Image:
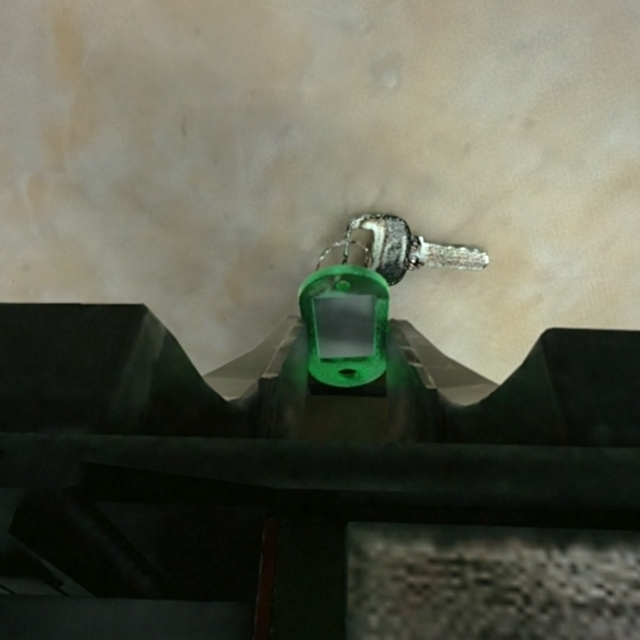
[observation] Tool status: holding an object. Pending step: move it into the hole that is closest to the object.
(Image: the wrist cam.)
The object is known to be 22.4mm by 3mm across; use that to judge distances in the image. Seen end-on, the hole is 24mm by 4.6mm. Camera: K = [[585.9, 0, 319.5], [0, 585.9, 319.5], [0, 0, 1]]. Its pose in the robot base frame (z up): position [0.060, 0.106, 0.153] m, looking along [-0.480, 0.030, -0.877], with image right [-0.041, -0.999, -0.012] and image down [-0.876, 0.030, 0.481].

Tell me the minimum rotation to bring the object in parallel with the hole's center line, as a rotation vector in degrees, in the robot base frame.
[0, 4, 1]

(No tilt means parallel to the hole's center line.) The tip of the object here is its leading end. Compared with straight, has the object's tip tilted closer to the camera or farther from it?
Farther from the camera.

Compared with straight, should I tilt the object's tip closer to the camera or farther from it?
Closer to the camera.

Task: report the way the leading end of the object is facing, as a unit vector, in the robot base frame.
[-0.92, -0.02, -0.39]

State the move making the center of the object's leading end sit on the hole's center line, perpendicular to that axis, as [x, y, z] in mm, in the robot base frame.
[-0.1, 0.4, 0.3]

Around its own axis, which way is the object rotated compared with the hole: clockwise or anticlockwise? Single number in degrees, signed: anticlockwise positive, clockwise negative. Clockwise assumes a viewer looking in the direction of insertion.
5.9

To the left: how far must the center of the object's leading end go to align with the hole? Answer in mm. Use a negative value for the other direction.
0

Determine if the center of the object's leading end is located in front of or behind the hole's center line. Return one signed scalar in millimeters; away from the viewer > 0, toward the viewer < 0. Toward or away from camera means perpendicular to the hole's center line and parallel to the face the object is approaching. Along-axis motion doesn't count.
0

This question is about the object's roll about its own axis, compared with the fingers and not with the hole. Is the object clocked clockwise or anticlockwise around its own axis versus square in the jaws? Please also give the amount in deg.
2.7 deg anticlockwise
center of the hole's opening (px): (347,390)
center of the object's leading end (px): (348,383)
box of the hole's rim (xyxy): [306, 383, 388, 397]
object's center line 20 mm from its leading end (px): (346,343)
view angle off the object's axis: 32.2 deg
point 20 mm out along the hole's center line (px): (344,346)
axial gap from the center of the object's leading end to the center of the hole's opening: 3 mm
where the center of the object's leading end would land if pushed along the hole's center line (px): (348,389)
